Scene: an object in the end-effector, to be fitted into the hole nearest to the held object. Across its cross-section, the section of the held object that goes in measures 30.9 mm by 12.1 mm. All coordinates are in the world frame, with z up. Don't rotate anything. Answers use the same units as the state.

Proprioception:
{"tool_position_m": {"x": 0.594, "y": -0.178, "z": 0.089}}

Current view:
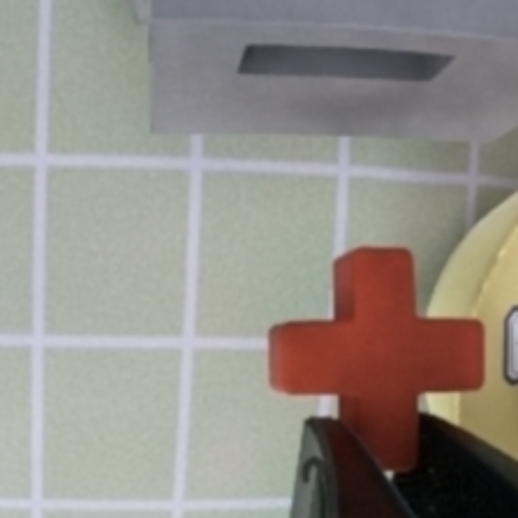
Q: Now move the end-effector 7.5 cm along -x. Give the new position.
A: {"x": 0.519, "y": -0.178, "z": 0.089}
